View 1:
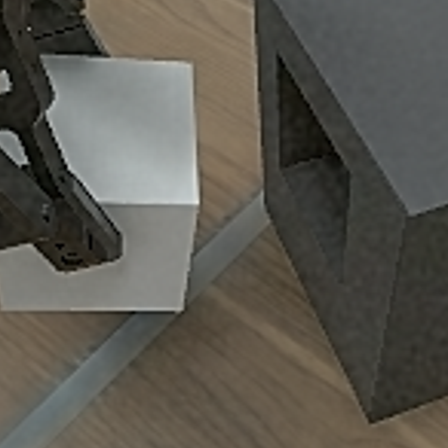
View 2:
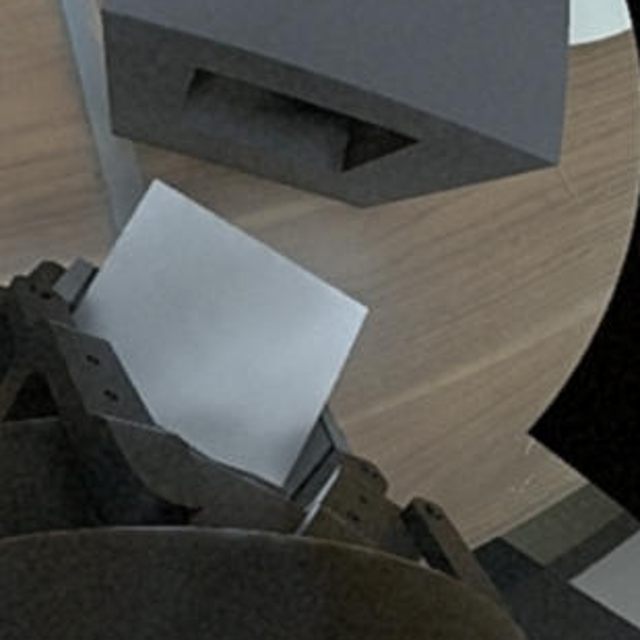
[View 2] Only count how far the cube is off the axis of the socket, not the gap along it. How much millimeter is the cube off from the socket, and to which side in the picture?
5.5 mm to the left

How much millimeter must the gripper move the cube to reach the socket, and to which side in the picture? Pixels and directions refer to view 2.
5.5 mm to the right

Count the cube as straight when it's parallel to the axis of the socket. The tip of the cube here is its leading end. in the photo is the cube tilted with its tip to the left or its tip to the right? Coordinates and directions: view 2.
right

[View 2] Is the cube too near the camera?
Yes

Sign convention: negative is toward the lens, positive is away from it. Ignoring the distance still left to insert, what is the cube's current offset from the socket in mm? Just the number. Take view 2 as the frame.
-4.3

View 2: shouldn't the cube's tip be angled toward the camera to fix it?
yes

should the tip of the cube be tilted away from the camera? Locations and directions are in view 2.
no

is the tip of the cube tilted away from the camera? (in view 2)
yes
